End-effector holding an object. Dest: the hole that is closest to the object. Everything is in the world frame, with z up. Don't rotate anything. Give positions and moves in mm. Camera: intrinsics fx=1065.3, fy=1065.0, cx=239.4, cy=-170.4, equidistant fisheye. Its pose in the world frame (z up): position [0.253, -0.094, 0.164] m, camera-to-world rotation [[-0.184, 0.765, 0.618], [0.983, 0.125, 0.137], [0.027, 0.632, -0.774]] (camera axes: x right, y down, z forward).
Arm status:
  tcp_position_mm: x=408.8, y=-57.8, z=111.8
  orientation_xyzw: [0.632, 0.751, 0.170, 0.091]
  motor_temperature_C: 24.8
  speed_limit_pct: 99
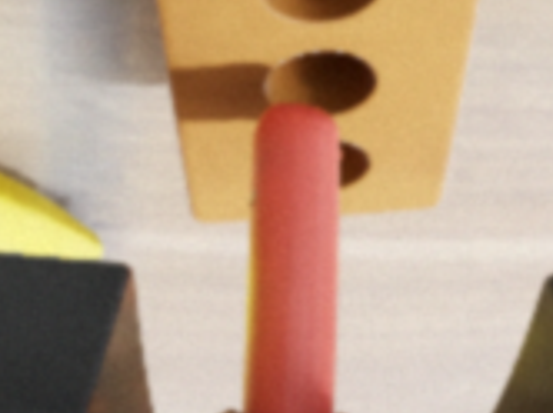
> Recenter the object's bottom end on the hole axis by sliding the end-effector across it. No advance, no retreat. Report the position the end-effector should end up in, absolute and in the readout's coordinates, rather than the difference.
x=407.6, y=-53.4, z=111.8
